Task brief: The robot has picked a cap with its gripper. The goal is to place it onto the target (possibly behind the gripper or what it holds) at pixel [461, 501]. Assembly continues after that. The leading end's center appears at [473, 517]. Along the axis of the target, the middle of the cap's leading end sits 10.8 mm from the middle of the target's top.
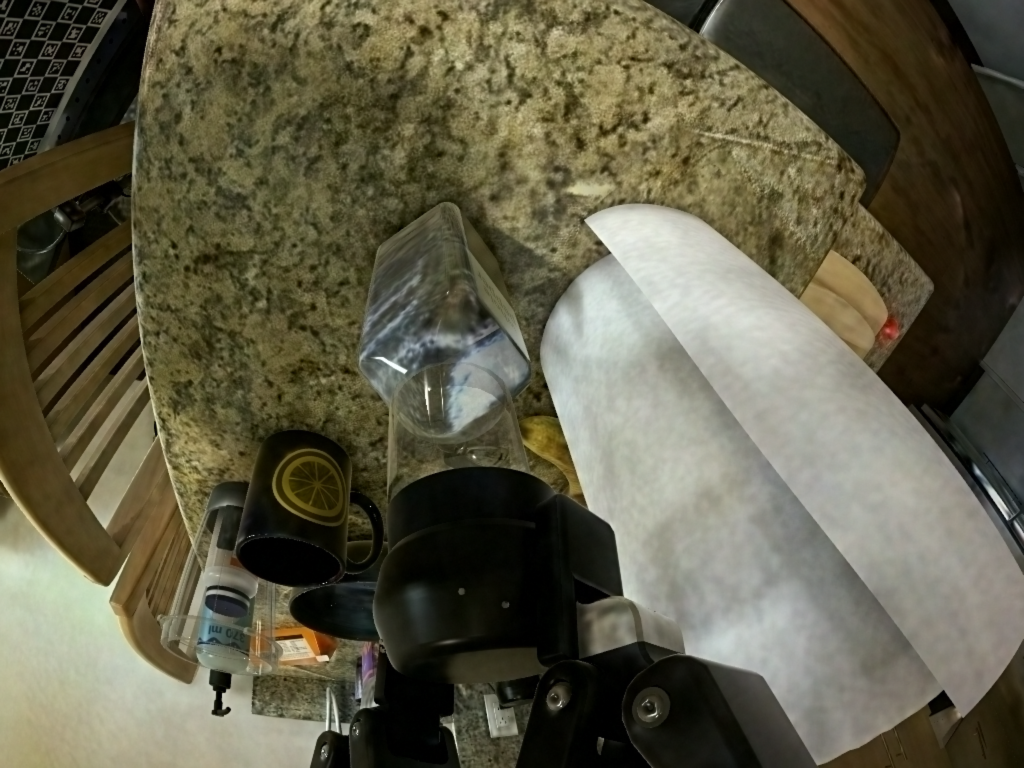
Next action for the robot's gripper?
Tilt the cap's back end 2° right and 2° to the near side, pivoting on its leading end. Shift the cap 3.0 mm left and 6.9 mm to the far side. Then slide it straight on.
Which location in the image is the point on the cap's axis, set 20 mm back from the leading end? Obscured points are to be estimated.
[480, 584]
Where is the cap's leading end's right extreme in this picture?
[559, 508]
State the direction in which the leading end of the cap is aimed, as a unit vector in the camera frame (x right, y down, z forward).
[-0.13, -0.68, 0.73]
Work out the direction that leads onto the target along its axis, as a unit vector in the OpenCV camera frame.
[-0.17, -0.64, 0.75]
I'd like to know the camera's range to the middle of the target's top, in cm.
13.9 cm
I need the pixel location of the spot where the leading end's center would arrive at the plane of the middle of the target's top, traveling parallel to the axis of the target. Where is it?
[469, 486]
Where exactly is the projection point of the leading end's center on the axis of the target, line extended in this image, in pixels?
[464, 531]
